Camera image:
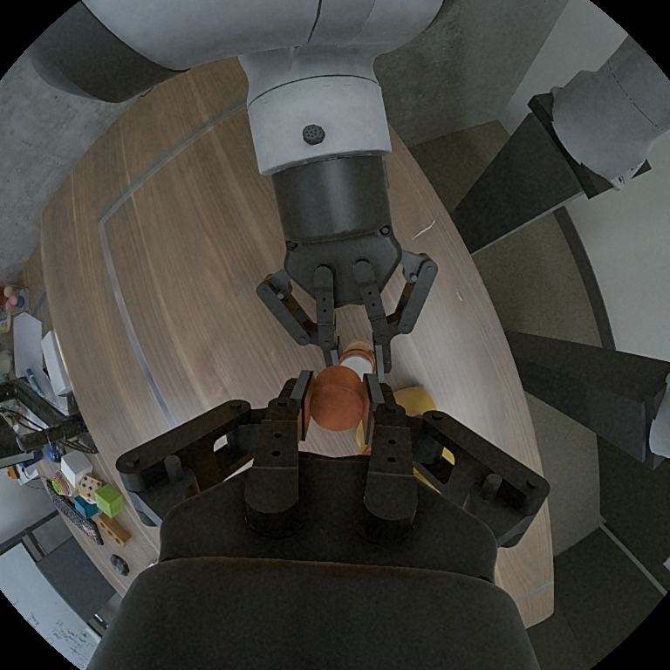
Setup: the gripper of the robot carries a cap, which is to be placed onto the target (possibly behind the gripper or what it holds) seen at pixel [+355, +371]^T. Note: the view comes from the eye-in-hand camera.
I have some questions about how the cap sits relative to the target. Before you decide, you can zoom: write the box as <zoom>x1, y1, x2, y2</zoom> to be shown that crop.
<zoom>290, 350, 390, 450</zoom>
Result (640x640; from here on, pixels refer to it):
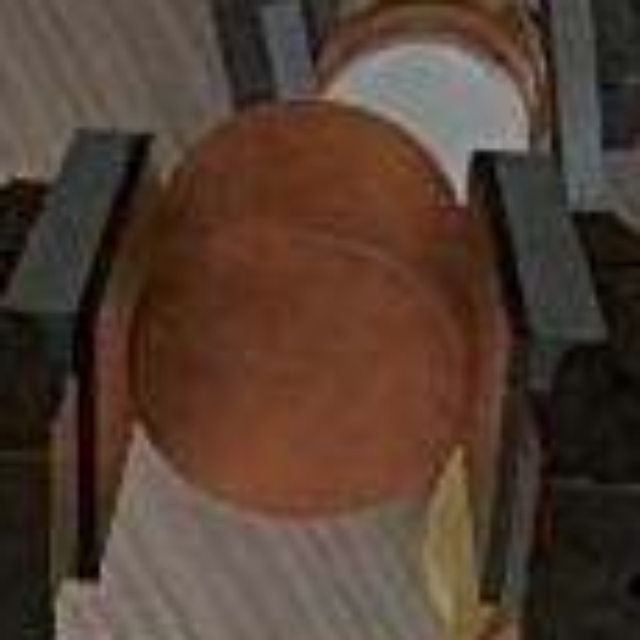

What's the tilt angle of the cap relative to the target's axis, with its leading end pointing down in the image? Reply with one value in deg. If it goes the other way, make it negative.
-9.9

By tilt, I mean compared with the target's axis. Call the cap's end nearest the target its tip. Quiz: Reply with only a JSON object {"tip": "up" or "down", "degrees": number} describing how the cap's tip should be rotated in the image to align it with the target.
{"tip": "down", "degrees": 9.9}

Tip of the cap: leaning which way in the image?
Left

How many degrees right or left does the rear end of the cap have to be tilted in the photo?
5.9° left.

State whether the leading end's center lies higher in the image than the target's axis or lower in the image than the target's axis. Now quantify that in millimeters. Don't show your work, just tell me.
lower, 2 mm

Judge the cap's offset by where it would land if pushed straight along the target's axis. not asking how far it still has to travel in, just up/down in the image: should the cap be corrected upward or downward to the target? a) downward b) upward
b

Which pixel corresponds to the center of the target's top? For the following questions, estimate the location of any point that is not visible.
[419, 139]

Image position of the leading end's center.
[308, 243]

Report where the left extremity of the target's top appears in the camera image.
[313, 136]

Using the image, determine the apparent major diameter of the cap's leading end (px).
311 px

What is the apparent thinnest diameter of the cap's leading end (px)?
279 px

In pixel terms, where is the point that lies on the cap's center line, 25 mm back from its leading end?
[302, 383]

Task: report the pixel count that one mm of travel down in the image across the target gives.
9.1

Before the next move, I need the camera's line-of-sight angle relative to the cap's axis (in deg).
25.3°

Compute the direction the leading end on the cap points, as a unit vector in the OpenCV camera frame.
[0.03, -0.26, 0.97]

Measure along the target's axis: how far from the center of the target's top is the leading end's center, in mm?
Hard to tell when looking along the axis: probably 23 to 44 mm. A side view would help.

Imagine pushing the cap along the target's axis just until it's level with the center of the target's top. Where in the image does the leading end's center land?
[351, 151]

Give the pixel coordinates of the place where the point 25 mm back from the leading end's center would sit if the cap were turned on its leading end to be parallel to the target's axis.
[267, 330]
